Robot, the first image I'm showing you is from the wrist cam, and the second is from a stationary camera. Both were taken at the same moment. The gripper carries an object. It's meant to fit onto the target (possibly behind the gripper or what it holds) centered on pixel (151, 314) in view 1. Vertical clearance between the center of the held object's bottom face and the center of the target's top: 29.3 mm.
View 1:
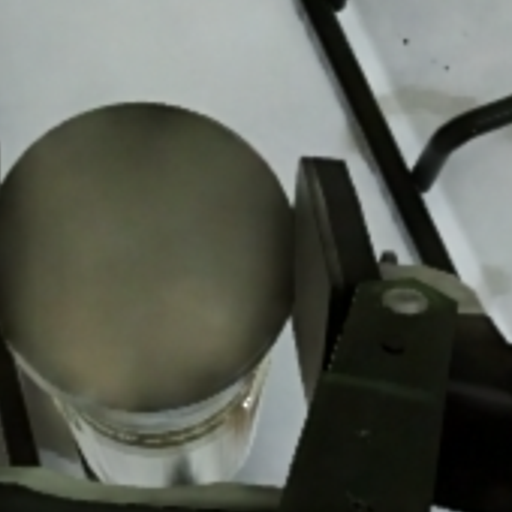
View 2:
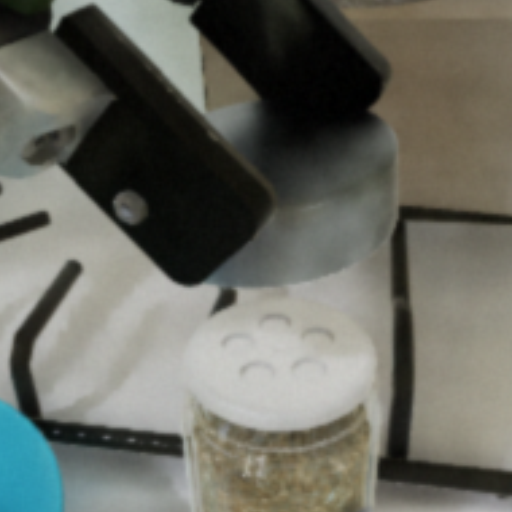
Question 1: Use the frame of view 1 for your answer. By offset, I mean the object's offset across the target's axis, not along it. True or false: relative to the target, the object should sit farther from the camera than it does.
True
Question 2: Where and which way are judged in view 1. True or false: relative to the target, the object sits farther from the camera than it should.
False
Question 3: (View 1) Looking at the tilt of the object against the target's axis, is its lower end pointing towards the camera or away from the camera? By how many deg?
away, 4°
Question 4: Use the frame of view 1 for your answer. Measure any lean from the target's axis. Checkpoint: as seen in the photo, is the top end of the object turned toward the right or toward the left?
right
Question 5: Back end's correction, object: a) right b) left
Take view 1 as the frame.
b
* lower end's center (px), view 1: (139, 272)
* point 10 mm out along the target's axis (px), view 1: (149, 298)
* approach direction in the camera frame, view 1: [0.04, 0.41, 0.91]
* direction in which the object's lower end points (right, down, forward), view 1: [-0.04, 0.35, 0.93]
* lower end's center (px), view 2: (271, 217)
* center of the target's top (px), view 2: (279, 348)
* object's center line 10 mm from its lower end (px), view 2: (265, 167)
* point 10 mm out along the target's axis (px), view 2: (278, 307)
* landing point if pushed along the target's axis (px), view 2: (273, 344)
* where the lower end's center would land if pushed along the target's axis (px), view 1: (147, 322)
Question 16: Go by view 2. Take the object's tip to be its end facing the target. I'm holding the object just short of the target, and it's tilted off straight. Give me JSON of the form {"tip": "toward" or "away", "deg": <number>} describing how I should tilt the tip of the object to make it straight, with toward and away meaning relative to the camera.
{"tip": "toward", "deg": 3}
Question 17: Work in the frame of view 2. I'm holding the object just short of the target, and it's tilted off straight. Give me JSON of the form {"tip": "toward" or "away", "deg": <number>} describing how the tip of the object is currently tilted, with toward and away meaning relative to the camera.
{"tip": "away", "deg": 3}
